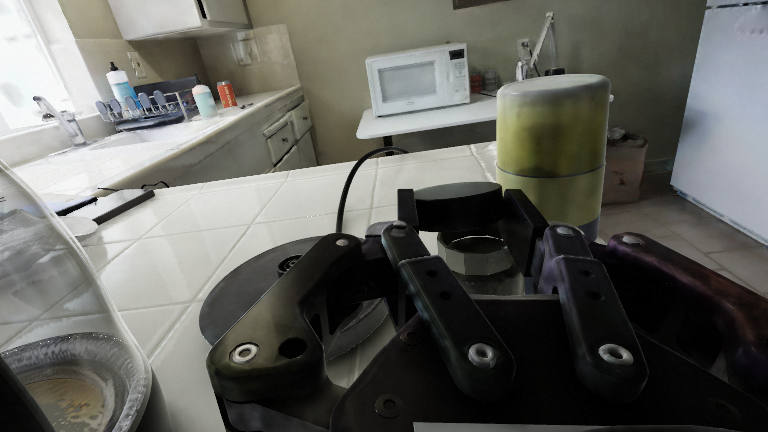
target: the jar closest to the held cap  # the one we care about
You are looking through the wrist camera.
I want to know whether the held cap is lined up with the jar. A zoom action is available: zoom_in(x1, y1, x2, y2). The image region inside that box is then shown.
zoom_in(370, 170, 560, 360)
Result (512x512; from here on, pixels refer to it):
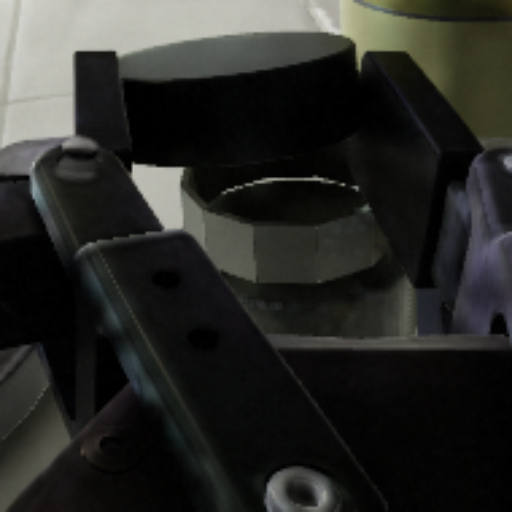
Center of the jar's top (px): (288, 170)
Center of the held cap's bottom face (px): (229, 134)
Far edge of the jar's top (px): (282, 122)
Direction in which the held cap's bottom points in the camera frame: [0.14, 0.97, 0.21]
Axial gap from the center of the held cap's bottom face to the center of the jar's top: 9 mm
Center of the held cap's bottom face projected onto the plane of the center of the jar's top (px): (232, 180)

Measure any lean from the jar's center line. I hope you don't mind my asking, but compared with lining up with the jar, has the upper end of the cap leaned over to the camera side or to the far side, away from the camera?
Far side

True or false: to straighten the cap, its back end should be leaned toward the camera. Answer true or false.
true

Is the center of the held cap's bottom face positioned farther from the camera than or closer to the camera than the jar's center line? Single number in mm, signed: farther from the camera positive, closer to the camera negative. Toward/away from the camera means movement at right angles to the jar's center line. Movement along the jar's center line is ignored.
-3

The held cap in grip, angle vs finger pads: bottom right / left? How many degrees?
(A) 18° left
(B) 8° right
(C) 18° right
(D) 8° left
B
